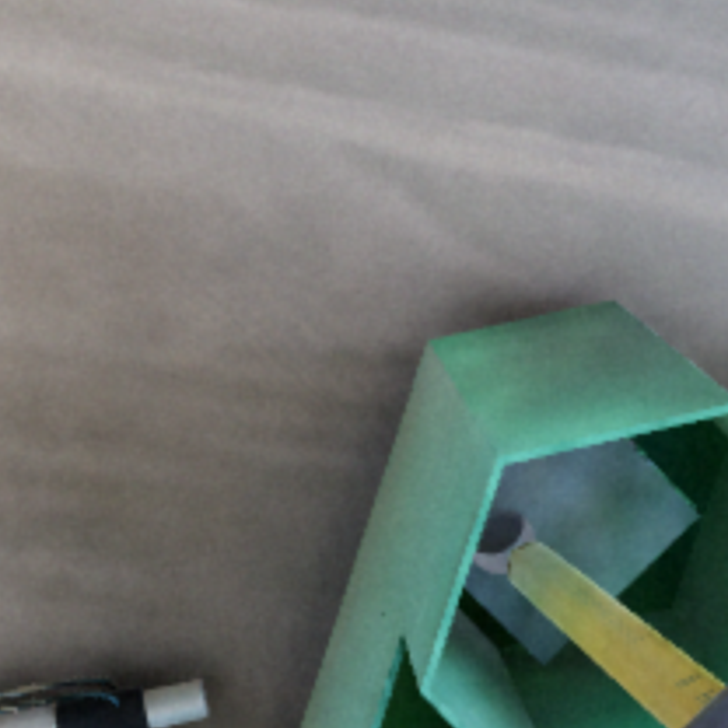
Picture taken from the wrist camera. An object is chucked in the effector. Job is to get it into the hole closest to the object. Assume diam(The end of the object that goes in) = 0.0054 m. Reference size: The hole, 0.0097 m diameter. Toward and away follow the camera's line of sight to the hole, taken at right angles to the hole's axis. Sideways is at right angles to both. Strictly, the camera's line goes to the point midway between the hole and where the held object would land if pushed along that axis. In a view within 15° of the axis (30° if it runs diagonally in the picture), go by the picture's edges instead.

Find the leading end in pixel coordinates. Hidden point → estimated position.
(511, 549)
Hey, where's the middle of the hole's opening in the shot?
(501, 541)
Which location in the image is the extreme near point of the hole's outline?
(485, 513)
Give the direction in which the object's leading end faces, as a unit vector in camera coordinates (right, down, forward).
[-0.21, -0.10, 0.97]
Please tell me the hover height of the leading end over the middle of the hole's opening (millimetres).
1.2
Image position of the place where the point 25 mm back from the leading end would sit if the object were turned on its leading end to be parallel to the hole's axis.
(537, 594)
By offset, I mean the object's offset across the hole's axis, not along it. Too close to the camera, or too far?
Too far.
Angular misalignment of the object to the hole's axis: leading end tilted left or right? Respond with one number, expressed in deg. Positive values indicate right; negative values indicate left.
-4.7
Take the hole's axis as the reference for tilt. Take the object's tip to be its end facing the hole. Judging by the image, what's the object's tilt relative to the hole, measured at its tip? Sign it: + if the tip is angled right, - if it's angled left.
-4.7°
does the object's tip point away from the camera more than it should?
yes
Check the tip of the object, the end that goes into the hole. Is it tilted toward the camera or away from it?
Away from it
